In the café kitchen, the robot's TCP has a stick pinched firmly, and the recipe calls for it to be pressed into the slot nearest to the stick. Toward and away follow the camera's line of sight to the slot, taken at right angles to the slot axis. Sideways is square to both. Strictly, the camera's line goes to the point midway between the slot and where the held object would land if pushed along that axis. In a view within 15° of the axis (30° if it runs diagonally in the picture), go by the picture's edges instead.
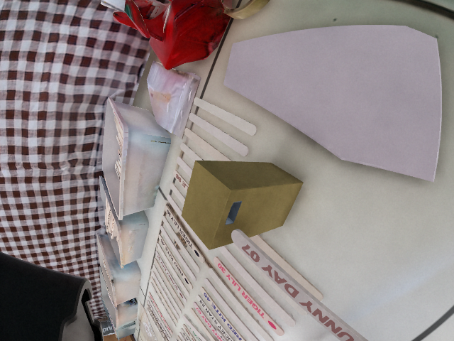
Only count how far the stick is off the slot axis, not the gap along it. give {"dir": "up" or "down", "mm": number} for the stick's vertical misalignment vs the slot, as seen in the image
{"dir": "down", "mm": 7}

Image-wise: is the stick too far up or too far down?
Too far down

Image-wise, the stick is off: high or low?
Low

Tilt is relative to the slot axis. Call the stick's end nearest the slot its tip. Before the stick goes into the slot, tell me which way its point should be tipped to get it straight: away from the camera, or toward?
Away

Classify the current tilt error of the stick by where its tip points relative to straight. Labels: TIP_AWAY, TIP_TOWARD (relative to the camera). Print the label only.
TIP_TOWARD

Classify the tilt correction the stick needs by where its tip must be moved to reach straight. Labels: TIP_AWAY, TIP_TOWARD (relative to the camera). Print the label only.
TIP_AWAY

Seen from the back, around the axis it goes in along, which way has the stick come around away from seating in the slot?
Counterclockwise

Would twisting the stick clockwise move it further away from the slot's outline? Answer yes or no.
No

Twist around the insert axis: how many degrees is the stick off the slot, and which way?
12°, counterclockwise
